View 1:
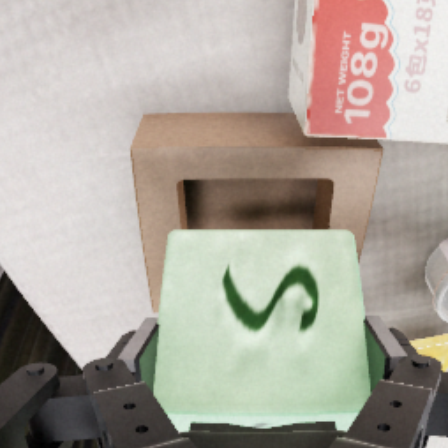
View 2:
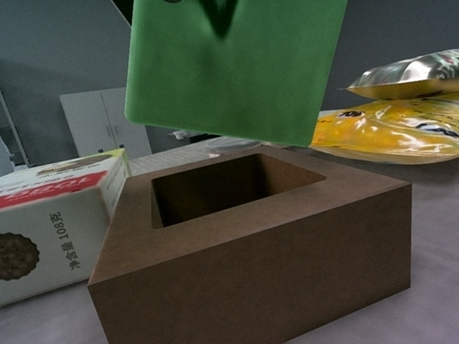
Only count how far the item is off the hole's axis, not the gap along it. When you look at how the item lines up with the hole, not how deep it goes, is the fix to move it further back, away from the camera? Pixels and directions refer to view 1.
Yes

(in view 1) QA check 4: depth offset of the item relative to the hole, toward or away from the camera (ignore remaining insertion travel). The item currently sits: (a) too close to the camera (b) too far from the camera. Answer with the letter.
a

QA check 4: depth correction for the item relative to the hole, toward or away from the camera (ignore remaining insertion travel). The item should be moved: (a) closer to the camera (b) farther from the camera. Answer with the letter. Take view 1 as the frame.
b

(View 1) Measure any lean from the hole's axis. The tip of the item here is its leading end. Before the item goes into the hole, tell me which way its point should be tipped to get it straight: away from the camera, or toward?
Away

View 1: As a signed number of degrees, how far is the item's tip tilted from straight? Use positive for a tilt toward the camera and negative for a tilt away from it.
+19°

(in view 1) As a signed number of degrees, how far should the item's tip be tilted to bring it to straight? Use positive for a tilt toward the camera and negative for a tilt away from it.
-19°

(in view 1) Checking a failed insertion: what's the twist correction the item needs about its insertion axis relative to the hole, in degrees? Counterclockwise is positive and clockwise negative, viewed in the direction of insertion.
-3°

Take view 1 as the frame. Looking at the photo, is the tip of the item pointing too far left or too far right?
It's pointing too far right.

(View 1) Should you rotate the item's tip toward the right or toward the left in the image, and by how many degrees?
Toward the left, 6°

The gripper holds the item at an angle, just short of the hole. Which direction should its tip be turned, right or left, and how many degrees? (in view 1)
Left, 6 degrees
